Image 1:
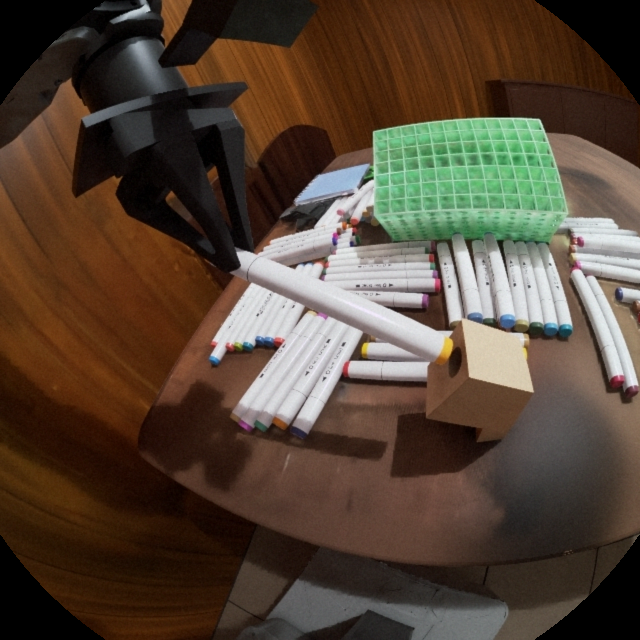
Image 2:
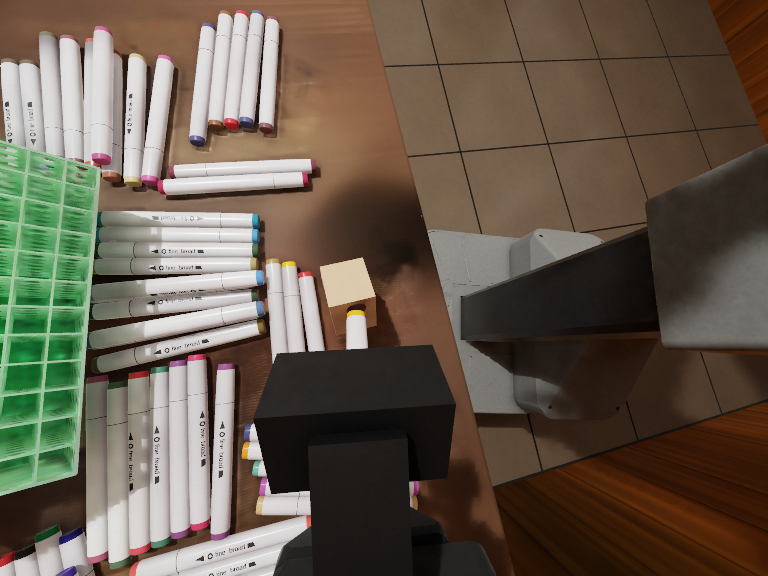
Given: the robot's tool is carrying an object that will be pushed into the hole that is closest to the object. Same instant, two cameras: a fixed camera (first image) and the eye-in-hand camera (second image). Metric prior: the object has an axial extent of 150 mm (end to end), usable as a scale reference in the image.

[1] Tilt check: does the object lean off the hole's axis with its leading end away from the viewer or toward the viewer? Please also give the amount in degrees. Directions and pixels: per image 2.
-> away, 2 degrees
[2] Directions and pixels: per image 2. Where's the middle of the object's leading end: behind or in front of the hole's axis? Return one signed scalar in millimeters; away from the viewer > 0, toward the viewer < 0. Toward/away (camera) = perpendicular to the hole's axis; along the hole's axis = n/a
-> -3.9
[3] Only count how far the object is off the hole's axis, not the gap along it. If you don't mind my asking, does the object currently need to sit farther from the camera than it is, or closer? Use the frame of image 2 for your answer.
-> farther
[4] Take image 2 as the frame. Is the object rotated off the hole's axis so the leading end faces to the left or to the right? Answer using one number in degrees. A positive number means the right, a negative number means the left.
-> 11
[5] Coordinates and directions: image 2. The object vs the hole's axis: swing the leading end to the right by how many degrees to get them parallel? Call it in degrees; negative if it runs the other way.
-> -11
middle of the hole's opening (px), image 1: (454, 362)
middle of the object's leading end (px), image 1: (447, 352)
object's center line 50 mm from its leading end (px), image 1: (360, 313)
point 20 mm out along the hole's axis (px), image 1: (421, 353)
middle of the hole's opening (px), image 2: (356, 309)
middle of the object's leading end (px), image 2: (355, 313)
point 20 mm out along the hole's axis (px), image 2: (362, 329)
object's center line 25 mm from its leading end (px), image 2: (356, 341)
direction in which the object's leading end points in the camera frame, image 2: [-0.09, -0.79, 0.60]
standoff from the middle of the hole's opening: 6.6 mm
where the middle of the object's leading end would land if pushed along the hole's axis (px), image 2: (354, 307)
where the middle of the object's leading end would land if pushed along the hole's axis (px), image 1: (458, 355)
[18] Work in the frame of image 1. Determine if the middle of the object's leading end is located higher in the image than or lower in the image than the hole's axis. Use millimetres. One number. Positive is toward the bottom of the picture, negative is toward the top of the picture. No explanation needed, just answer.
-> -3.8
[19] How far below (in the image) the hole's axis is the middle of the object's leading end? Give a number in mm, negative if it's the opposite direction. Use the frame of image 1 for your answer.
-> -3.8
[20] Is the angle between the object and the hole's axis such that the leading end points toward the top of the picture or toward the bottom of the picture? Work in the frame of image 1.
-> down
